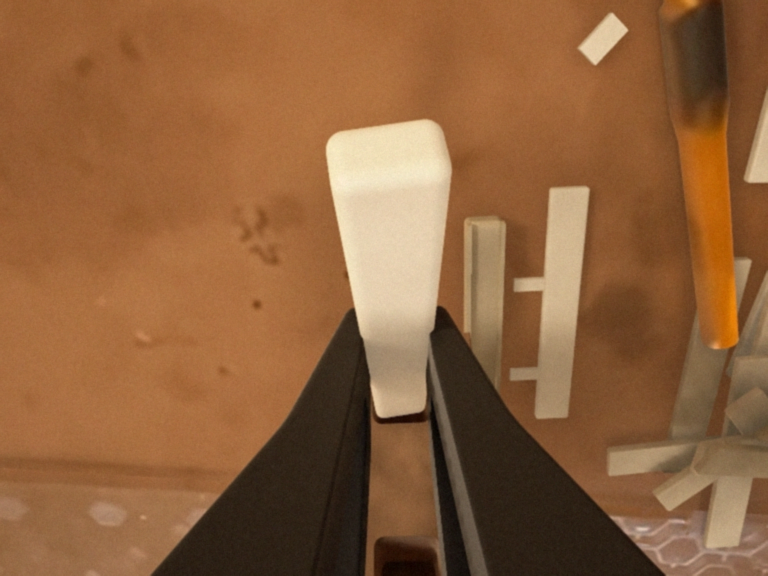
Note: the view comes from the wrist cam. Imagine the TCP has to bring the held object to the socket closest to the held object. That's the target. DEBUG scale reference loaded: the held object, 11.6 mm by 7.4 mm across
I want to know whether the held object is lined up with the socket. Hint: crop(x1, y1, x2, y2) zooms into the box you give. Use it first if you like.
crop(270, 270, 480, 480)
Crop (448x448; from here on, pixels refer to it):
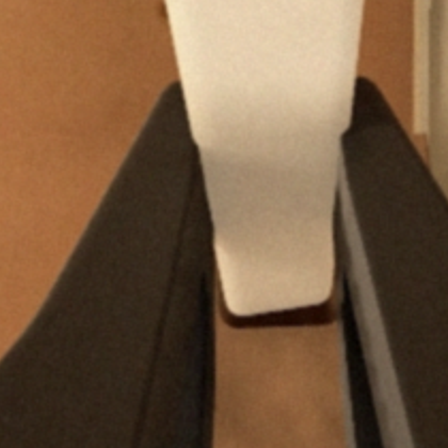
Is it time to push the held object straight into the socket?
No. Swing the held object's rear end 8° farther from the camera, pivoting on its leading end. Roll it 7° clockwise, as seen from its rear end. Then guide it straight in.
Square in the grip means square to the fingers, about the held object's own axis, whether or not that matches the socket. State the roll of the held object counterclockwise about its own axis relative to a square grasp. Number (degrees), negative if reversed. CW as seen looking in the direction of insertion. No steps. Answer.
8
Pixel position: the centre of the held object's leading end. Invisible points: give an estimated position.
[275, 280]
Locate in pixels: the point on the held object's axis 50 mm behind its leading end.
[267, 106]
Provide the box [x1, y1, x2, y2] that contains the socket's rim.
[217, 243, 344, 329]
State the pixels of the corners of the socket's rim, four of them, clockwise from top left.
[217, 247], [339, 243], [344, 324], [218, 329]
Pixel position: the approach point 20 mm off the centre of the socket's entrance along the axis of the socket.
[275, 207]
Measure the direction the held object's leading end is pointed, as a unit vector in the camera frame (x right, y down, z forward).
[0.04, 0.43, 0.90]
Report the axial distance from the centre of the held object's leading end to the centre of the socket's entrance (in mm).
0.8 mm
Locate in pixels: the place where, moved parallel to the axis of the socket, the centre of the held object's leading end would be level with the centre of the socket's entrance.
[276, 283]
